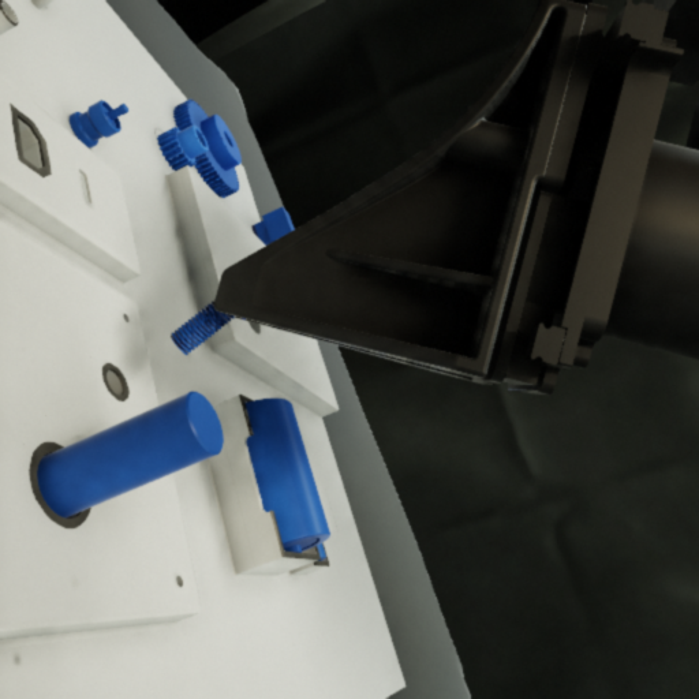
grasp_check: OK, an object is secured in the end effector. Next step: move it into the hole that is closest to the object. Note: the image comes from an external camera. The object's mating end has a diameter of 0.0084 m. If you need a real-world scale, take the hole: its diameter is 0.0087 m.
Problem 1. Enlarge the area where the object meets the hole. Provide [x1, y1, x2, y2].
[70, 230, 240, 400]
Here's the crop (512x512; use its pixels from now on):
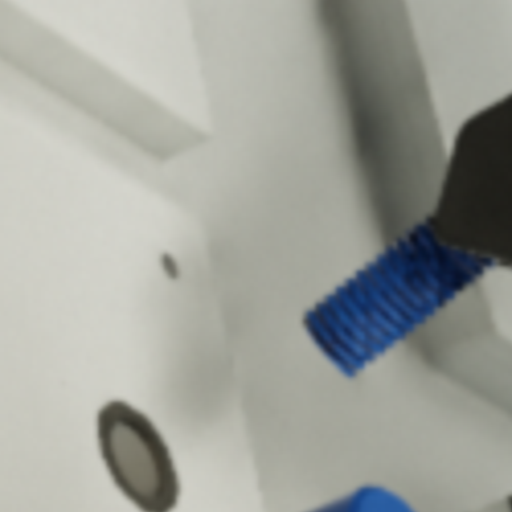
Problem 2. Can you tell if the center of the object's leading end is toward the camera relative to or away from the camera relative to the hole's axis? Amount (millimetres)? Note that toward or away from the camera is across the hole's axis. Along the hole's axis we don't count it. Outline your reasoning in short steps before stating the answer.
Leading end at (327, 345), hole at (138, 458)
Gap along the axis ≈ 23.7 mm
Pushed straight in, it lands at (130, 435)
Its miss has a component of 2.3 px away from the camera
Scale that way ≈ 4.85 px/mm
Offset = 2.3 / 4.85 = 0.5 mm
Answer: 0.5 mm away
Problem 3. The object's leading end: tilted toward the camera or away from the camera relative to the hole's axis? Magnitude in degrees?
11 deg toward
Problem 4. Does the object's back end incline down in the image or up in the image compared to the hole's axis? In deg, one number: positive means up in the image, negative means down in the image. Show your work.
Leading end at (327, 345)
10 mm back along its center line: (405, 284)
If it were straight, that would be at (413, 306)
The difference has a component of 23.4 px up in the image
At about 10.03 px/mm, that's 23.4 / 10.03 = 2.3 mm
Its back end leans asin(2.3 / 10) = 13° that way, so its leading end points down in the image
Answer: 13
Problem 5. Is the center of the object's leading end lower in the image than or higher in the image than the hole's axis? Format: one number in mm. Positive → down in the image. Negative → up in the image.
-2.5
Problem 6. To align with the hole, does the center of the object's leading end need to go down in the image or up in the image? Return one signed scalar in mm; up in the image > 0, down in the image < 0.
-2.5
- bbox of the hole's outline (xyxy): [111, 418, 165, 498]
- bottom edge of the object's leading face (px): (353, 378)
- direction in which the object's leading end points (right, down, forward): [-0.79, 0.62, 0.01]
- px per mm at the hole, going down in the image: 9.8
